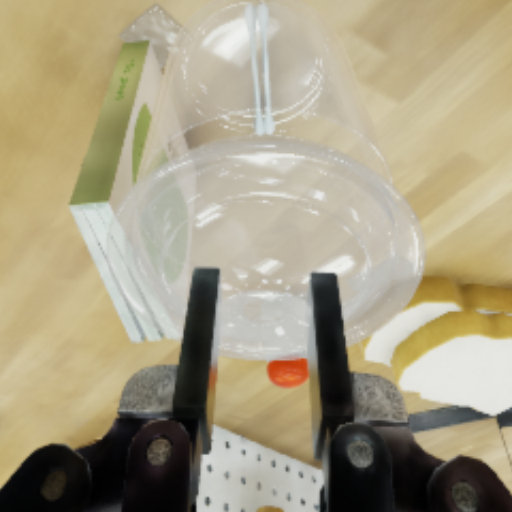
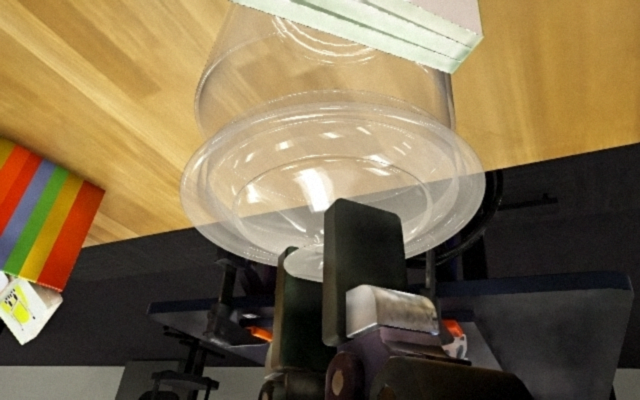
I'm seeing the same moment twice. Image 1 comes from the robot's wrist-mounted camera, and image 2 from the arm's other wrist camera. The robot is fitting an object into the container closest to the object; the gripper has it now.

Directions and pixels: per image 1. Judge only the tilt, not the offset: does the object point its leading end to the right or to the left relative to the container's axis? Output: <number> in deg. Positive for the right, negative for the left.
+3.4
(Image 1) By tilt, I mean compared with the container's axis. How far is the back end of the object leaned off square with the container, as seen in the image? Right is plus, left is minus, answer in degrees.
-3.4°
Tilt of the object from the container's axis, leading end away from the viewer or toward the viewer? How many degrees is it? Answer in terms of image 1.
Away, 5.7°
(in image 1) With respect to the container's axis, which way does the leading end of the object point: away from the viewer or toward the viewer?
Away
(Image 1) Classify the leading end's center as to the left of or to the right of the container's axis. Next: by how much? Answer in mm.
0 mm
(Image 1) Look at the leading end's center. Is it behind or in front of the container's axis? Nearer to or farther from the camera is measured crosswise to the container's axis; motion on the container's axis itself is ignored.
In front
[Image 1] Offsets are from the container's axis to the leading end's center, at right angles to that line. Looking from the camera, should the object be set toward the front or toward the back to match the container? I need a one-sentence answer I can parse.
It should be set toward the back.
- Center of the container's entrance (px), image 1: [265, 208]
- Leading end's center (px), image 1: [265, 240]
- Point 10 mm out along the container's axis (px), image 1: [266, 232]
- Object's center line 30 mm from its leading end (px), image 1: [263, 326]
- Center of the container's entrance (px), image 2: [322, 138]
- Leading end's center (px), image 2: [330, 182]
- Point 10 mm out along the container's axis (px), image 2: [319, 161]
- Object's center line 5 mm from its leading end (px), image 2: [331, 194]
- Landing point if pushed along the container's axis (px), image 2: [335, 142]
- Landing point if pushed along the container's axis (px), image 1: [263, 199]
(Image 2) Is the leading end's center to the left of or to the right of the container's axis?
Right
